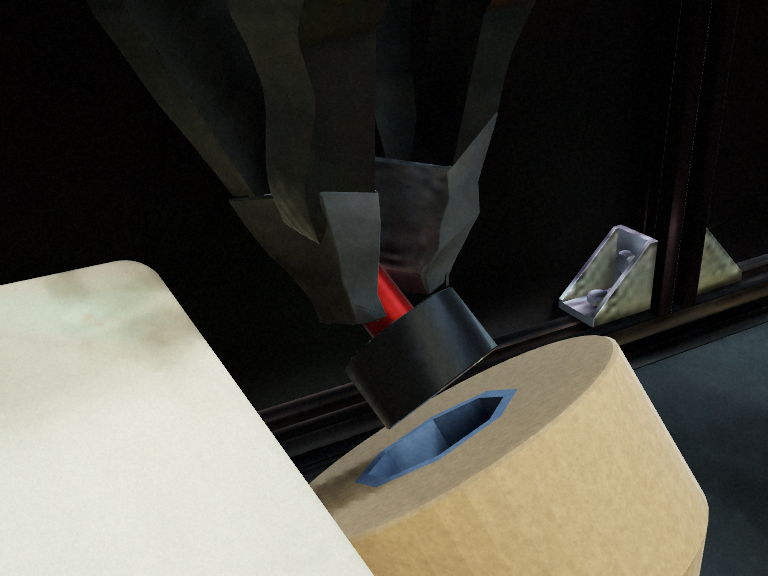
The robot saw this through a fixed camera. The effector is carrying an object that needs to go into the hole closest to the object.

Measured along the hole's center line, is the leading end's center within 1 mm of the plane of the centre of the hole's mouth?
no
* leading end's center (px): [443, 388]
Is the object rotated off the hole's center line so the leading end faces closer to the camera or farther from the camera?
closer
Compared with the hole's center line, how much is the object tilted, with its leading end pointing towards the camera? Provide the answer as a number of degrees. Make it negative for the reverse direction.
10
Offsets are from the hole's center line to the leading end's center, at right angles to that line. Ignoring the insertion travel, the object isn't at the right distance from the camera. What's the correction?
Move it farther from the camera.
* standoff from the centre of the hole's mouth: 8.0 mm
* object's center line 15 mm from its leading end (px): [394, 325]
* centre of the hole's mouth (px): [435, 435]
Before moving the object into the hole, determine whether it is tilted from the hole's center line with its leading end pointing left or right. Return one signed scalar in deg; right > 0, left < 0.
7
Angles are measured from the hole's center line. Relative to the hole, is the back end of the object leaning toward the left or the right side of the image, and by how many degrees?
Toward the left side, 7 degrees
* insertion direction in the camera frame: [0.50, 0.86, 0.04]
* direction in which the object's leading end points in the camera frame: [0.60, 0.79, -0.14]
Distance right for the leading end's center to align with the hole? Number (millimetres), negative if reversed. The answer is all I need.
-5.7
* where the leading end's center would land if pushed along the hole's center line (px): [464, 425]
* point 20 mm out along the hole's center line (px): [383, 346]
